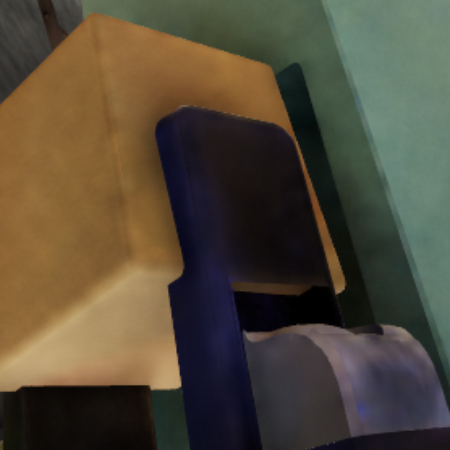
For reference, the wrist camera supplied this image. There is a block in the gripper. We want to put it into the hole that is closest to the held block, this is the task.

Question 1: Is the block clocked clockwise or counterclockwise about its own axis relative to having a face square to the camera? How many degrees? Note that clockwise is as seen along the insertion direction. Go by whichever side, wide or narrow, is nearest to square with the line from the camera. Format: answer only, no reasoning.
30.1° counterclockwise

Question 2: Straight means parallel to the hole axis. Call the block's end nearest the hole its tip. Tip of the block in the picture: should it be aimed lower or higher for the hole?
higher

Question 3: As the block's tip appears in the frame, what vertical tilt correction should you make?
Tip tilted up

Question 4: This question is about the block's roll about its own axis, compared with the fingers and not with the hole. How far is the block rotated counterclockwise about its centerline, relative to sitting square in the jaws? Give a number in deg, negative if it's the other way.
6.2

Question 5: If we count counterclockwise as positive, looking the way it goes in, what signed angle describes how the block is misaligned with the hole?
6.8°

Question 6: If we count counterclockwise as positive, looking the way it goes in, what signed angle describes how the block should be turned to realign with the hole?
-6.8°

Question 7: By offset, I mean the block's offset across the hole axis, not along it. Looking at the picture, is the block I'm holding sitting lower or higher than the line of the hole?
higher

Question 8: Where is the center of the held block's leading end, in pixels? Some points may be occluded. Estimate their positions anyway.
(226, 221)

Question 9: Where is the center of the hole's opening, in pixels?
(241, 227)

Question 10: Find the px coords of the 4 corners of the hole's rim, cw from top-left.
(147, 156), (299, 59), (378, 329), (182, 398)

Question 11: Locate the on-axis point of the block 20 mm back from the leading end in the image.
(127, 206)

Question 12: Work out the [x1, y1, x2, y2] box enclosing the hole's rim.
[147, 59, 378, 398]

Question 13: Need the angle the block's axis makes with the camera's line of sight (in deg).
46.4

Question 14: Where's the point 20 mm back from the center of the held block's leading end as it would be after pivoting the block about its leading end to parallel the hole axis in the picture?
(126, 213)

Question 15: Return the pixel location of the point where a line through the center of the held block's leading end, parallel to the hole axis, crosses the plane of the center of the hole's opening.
(240, 222)
